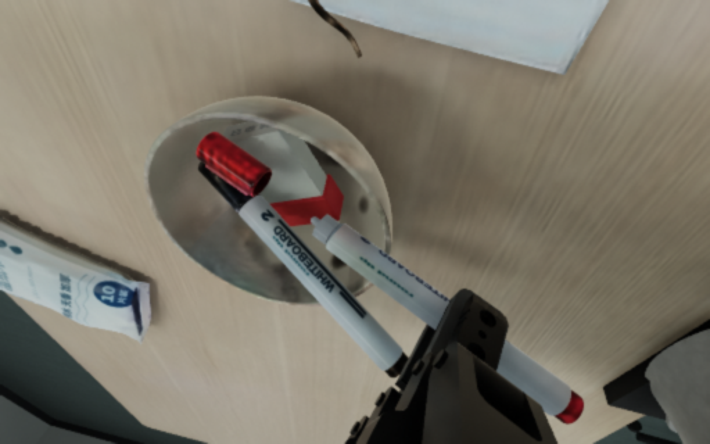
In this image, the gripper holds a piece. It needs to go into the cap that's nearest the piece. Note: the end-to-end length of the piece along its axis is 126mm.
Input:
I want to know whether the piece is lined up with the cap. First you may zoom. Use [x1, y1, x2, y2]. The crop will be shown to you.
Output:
[190, 120, 390, 320]
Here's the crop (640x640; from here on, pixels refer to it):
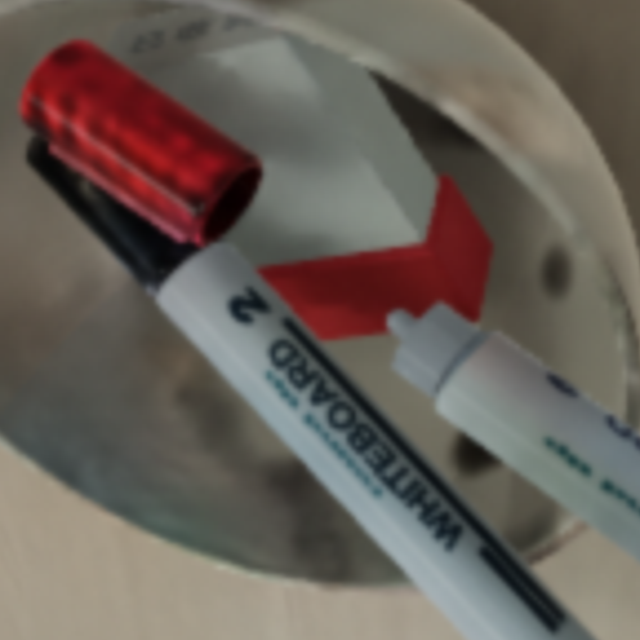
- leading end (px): (389, 315)
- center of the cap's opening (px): (232, 203)
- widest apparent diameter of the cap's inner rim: 92 px
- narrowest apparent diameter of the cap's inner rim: 29 px
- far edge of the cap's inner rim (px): (244, 211)
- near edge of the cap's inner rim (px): (220, 195)
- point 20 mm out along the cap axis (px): (351, 285)
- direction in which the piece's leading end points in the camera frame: [-0.80, -0.58, 0.17]
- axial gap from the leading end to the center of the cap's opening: 27 mm
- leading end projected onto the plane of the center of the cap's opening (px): (230, 205)
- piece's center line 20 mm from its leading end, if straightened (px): (510, 398)

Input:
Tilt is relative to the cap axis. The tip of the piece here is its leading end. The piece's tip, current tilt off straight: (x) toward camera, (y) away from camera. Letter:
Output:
y

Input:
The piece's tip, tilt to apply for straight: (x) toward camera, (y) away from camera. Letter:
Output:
x
